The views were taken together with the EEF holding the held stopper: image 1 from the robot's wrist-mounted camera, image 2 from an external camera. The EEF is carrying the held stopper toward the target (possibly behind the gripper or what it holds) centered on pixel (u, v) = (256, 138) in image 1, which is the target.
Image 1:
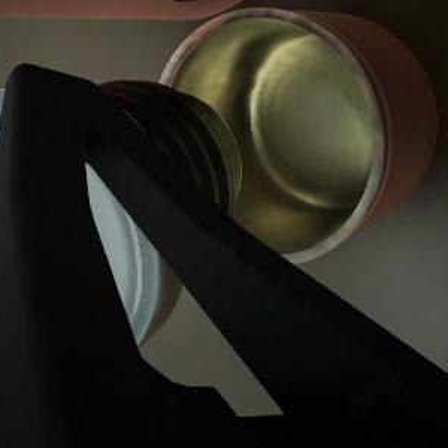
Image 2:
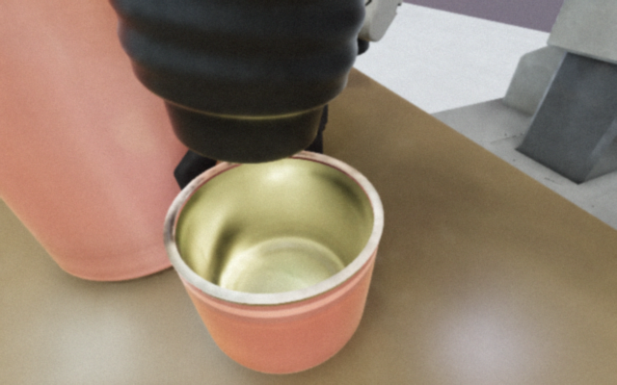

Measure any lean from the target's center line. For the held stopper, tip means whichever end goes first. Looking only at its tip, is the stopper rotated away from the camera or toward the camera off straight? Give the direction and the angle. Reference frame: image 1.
Away from the camera, 4°
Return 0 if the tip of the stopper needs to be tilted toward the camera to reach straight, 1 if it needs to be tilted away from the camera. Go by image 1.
0
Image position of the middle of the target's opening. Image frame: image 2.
(275, 205)
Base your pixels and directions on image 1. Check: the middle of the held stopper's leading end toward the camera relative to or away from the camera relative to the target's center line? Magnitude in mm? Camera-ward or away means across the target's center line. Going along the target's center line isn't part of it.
Away, 5.1 mm
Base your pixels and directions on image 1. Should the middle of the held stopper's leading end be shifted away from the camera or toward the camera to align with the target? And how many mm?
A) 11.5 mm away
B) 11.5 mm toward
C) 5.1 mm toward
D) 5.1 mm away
C
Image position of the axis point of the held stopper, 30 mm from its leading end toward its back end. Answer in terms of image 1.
(102, 199)
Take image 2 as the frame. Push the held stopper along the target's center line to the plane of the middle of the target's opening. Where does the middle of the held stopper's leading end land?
(262, 213)
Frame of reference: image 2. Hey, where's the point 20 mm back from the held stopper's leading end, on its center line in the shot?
(246, 29)
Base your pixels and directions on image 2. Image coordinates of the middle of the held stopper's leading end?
(247, 124)
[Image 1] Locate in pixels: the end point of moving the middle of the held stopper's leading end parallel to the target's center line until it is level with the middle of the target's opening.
(239, 145)
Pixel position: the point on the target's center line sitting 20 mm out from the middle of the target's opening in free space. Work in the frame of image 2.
(268, 147)
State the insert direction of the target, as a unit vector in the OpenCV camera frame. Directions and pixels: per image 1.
[0.58, -0.10, 0.81]
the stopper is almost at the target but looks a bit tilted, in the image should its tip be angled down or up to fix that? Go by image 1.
its tip should be angled down.
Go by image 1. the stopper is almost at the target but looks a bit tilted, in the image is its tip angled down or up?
its tip is angled up.
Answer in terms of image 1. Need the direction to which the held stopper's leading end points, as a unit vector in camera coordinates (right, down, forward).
[0.49, -0.20, 0.85]
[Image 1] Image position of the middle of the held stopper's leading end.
(175, 161)
